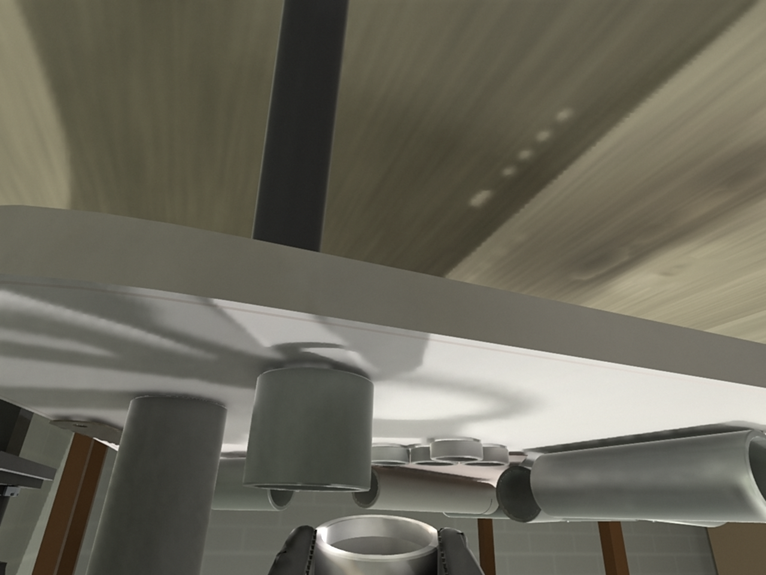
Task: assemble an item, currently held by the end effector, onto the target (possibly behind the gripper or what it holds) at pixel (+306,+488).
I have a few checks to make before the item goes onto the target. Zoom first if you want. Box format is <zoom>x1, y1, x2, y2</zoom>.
<zoom>180, 175, 580, 575</zoom>
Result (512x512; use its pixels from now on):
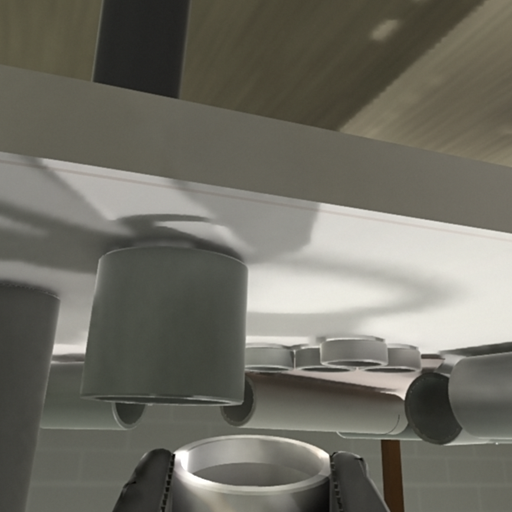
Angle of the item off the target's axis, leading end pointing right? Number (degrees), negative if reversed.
-1
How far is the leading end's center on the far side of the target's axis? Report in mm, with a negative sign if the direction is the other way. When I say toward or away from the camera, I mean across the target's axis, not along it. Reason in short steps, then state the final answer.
Leading end at [252, 459], target at [162, 401]
Gap along the axis ≈ 7.9 mm
Pushed straight on, it lands at [253, 404]
Its miss has a component of 0.1 px farther from the camera
Scale that way ≈ 0.29 px/mm
Offset = 0.1 / 0.29 = 0.3 mm
Answer: 0.3
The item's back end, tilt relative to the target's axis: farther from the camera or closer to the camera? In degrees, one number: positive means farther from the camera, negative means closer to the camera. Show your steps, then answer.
If it were straight, the item would be seen about 92° from end-on
It's seen about 108° from end-on
Its back end leans 108 - 92 = 16° farther from the camera, so its leading end points closer to the camera
Answer: 16
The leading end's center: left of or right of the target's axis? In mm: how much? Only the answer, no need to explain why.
14.7 mm right
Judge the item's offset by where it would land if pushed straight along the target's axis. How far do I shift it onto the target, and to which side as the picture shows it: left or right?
14.7 mm to the left
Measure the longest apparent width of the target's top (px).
166
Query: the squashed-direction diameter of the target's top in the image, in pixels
8
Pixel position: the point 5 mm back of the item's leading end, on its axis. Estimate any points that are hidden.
[251, 494]
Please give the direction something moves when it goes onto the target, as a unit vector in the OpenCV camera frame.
[0.03, -0.90, 0.44]
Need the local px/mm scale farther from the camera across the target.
0.5
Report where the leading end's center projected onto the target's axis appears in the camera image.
[157, 456]
